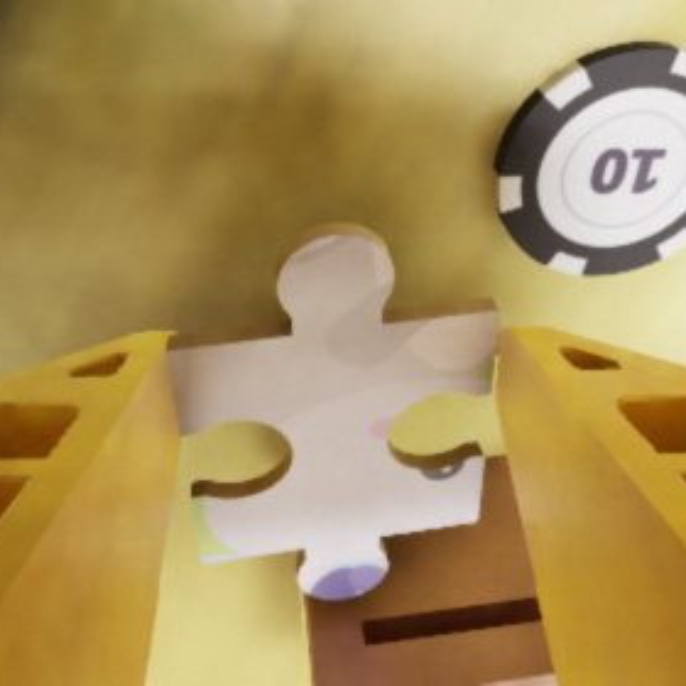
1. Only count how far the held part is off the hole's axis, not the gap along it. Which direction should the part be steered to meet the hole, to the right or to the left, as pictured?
It should be steered to the right.
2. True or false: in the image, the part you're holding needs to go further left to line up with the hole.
False
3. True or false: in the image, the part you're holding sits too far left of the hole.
True
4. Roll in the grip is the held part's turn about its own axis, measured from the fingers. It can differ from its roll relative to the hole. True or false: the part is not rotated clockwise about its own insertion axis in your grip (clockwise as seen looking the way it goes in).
True
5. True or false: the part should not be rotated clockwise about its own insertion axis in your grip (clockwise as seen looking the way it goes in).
False
